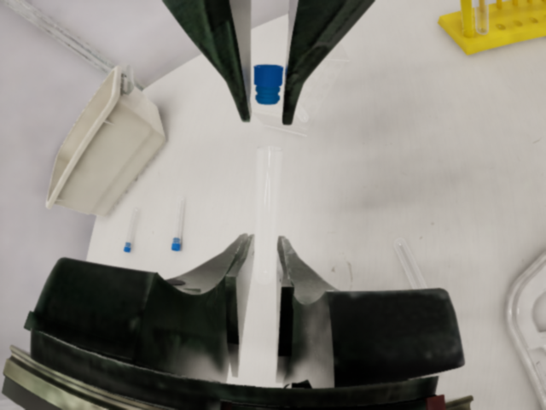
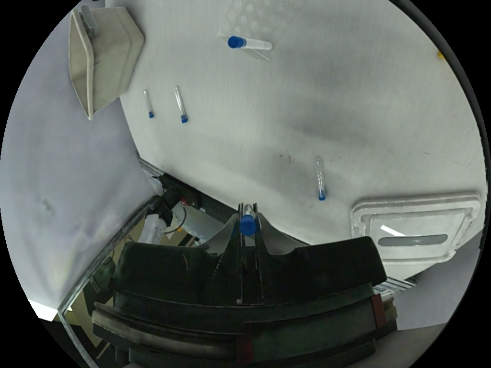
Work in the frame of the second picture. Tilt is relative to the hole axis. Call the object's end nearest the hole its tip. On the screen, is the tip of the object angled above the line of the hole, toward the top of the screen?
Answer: Yes
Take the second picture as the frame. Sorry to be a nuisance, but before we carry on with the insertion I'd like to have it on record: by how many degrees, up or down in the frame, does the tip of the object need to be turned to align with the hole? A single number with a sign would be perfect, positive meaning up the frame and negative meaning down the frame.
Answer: -14°
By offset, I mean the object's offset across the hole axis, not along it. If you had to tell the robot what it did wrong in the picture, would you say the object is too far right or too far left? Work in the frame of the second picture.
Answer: I'd say it's too far left.
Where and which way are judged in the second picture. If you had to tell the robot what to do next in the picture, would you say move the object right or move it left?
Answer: I'd say move it right.
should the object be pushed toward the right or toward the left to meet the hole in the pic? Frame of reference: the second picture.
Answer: toward the right
